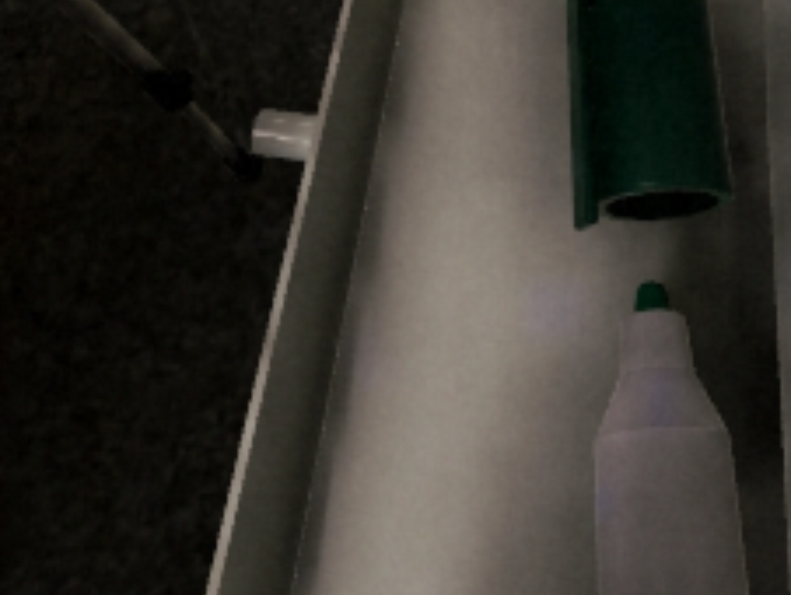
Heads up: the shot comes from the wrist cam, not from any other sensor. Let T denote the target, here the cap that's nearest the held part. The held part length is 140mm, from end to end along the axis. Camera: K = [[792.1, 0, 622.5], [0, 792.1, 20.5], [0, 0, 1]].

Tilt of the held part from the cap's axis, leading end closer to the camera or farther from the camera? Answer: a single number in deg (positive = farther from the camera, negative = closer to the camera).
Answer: +11
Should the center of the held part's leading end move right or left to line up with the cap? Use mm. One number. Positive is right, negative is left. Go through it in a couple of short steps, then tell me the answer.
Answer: Leading end at (650, 282), cap at (662, 205)
Gap along the axis ≈ 9.2 mm
Pushed straight in, it lands at (644, 202)
Its miss has a component of 17.7 px left
Scale that way ≈ 8.34 px/mm
Offset = 17.7 / 8.34 = 2.1 mm
Answer: +2.1
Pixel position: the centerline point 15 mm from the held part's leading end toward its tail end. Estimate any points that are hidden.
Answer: (660, 429)
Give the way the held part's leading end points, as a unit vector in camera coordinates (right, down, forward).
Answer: [-0.05, -0.79, 0.61]
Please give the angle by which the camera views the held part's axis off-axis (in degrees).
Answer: 71
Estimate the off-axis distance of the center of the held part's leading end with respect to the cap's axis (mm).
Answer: 3.2
